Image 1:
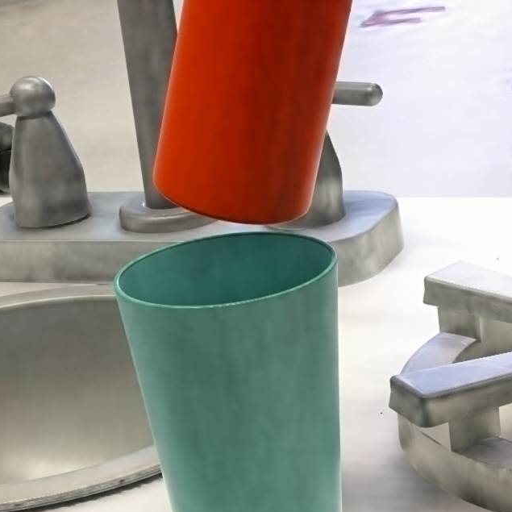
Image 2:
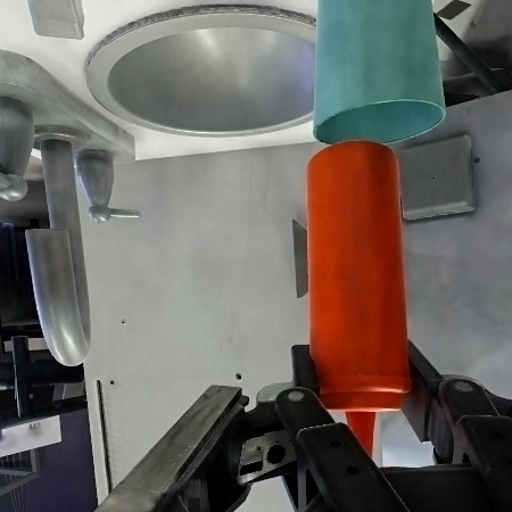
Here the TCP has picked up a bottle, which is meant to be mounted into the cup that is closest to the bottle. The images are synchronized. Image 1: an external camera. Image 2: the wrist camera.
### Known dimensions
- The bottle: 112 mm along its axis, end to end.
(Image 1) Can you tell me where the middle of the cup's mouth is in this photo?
[224, 267]
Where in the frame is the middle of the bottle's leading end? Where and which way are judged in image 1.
[230, 194]
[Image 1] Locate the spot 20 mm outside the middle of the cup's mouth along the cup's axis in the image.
[212, 178]
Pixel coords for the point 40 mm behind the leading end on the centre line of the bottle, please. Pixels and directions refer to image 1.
[264, 17]
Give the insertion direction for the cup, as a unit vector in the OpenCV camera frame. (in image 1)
[0.14, 0.93, 0.33]
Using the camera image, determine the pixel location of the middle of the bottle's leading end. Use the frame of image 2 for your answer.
[351, 166]
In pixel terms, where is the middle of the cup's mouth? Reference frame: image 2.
[377, 126]
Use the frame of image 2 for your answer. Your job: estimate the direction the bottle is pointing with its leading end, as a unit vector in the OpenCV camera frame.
[0.00, -0.98, 0.21]
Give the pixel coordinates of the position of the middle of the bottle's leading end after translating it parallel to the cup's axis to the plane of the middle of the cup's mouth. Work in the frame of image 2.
[349, 130]
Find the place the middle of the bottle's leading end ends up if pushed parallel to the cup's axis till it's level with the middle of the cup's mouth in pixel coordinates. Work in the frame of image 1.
[238, 251]
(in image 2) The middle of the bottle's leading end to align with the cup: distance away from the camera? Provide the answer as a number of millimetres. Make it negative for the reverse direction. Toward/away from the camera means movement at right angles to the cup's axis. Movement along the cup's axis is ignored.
-0.1
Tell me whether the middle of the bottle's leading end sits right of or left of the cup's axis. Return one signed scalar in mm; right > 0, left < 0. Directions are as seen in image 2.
-10.4
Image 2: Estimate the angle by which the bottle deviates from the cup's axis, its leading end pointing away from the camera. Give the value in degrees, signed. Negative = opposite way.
+18
